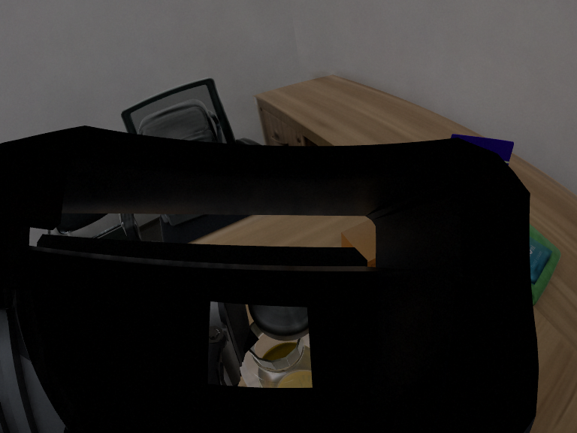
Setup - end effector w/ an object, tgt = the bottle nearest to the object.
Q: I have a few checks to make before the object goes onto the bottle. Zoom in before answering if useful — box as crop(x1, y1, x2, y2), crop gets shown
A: crop(220, 270, 360, 410)
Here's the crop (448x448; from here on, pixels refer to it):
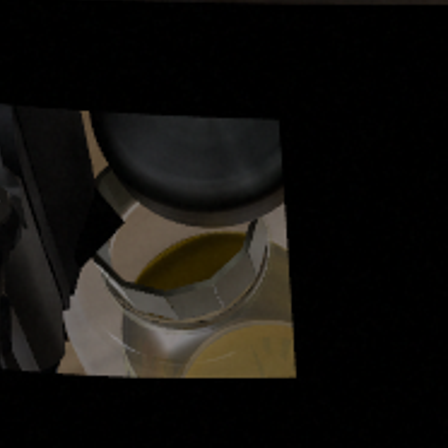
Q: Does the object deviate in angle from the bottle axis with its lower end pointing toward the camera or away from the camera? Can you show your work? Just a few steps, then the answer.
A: Lower end at (212, 120)
10 mm back along its center line: (209, 104)
If it were straight, that would be at (204, 93)
The difference has a component of 11.0 px toward the camera
At about 4.79 px/mm, that's 11.0 / 4.79 = 2.3 mm
Its back end leans asin(2.3 / 10) = 13° that way, so its lower end points away from the camera
So: Away
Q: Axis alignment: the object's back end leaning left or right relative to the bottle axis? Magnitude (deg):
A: 0°
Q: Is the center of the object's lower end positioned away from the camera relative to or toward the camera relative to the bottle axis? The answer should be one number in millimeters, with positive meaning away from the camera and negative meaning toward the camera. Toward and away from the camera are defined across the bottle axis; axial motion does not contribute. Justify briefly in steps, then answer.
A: Lower end at (212, 120), bottle at (169, 212)
Gap along the axis ≈ 17.1 mm
Pushed straight on, it lands at (224, 160)
Its miss has a component of 30.1 px away from the camera
Scale that way ≈ 4.42 px/mm
Offset = 30.1 / 4.42 = 6.8 mm
So: 6.8
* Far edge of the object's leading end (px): (175, 26)
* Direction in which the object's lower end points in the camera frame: [0.05, 0.57, 0.82]
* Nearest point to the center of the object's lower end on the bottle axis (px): (151, 176)
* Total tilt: 13°
